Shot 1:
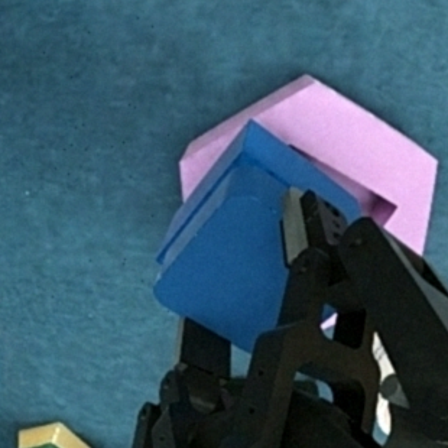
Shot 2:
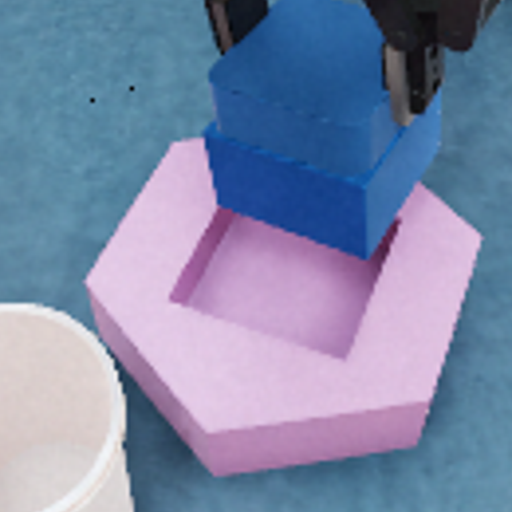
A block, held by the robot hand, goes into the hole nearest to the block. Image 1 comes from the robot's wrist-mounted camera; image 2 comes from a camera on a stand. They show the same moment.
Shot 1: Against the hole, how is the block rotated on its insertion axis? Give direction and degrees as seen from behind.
Clockwise 8°
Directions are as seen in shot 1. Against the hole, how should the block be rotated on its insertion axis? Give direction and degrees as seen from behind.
Anticlockwise 8°
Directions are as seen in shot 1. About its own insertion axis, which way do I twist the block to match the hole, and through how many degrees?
Counterclockwise, through 8 degrees.
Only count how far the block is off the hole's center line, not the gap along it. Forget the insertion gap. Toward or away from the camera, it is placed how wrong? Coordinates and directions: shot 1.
Too much toward the camera
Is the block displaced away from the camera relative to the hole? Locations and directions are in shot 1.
No
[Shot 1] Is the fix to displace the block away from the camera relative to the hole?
Yes
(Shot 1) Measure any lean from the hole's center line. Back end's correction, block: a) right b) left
a
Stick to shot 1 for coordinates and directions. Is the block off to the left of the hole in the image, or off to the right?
It's off to the left.
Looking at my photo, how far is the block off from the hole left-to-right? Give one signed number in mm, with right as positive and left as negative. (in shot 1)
-22.1 mm
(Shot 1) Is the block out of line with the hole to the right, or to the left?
left
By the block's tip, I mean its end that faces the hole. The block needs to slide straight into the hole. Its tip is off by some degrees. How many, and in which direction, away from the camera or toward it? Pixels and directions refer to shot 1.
5 degrees, toward the camera.
